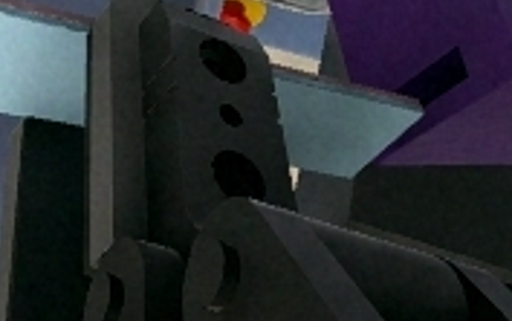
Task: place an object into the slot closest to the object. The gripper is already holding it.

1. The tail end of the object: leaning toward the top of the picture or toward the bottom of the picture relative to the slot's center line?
up
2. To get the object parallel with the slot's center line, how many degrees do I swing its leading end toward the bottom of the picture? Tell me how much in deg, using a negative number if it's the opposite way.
-10
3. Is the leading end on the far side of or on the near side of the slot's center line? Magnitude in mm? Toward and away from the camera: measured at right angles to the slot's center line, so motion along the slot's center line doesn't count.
3.4 mm to the far side
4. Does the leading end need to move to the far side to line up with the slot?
no
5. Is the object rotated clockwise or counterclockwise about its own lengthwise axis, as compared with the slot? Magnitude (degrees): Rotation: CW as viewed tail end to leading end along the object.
12 degrees counterclockwise
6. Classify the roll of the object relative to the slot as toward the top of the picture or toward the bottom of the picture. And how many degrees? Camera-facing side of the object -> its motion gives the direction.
12 degrees up
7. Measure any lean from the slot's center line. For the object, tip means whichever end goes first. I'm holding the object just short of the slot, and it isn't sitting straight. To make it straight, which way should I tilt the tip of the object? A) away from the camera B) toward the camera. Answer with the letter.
B
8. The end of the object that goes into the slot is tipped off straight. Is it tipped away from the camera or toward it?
away
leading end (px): (383, 140)
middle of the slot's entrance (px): (421, 89)
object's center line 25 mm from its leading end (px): (257, 112)
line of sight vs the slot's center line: 51 degrees
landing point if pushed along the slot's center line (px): (410, 139)
